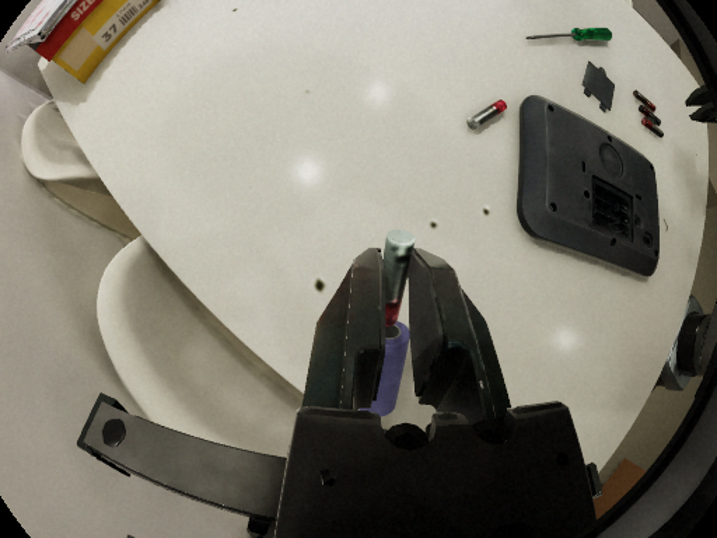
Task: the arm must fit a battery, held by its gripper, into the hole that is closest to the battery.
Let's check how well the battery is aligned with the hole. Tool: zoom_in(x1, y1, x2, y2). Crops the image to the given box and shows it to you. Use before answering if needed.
zoom_in(300, 220, 450, 370)
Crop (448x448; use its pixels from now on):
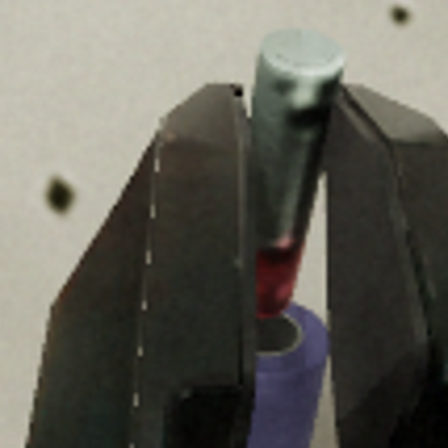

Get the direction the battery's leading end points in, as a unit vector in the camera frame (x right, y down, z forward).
[-0.06, 0.77, 0.64]

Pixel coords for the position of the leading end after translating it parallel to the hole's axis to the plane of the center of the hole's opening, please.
(253, 330)

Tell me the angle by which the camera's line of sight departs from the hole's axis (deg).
56

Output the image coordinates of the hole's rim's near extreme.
(256, 352)

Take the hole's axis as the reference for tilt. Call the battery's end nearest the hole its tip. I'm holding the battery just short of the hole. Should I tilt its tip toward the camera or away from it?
Toward the camera.

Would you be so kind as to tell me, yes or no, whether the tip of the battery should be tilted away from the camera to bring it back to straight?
No

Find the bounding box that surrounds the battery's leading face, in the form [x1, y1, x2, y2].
[223, 274, 290, 325]

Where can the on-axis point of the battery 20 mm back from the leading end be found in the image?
(275, 201)

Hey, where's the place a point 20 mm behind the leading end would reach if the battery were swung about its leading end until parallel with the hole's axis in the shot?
(272, 176)

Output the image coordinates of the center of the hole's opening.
(259, 330)

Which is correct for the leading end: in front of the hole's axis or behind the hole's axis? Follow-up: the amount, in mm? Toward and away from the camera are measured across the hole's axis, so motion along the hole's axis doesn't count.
0.2 mm in front

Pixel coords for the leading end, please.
(257, 299)

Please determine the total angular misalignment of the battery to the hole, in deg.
18
